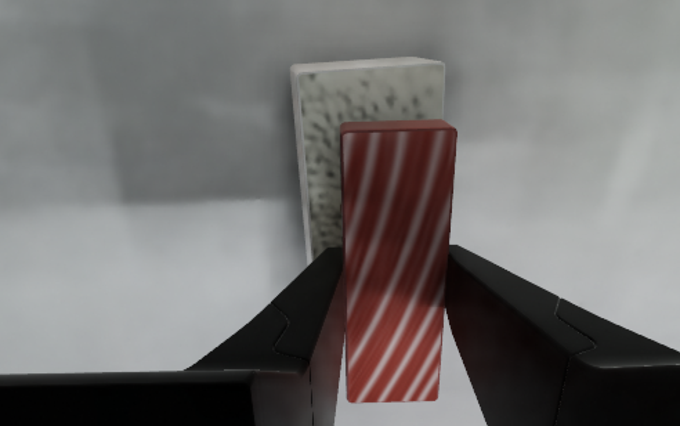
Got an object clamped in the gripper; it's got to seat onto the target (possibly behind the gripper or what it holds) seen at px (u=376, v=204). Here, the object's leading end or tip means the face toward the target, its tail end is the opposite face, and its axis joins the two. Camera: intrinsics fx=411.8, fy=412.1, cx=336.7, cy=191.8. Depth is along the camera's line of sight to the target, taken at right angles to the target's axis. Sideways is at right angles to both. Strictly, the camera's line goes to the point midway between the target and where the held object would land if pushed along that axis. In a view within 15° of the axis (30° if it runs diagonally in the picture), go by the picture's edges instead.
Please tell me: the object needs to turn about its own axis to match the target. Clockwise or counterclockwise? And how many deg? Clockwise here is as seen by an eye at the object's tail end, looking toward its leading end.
counterclockwise, 1 deg
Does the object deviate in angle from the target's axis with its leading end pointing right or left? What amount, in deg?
right, 7 deg
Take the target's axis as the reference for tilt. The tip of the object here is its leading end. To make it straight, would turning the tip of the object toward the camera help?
Yes
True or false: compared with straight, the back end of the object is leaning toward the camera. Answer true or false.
true
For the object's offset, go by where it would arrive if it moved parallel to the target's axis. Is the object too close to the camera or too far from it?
Too far
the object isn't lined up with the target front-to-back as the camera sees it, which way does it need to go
forward, toward the camera
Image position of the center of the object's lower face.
[389, 261]
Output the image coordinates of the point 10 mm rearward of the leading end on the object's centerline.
[394, 281]
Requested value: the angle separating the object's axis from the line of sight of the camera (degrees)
30 deg
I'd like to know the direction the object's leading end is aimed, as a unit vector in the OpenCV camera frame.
[0.00, -0.34, 0.94]
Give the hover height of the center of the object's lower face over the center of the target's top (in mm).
5.7 mm
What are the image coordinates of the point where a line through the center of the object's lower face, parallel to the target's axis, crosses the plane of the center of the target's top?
[383, 250]
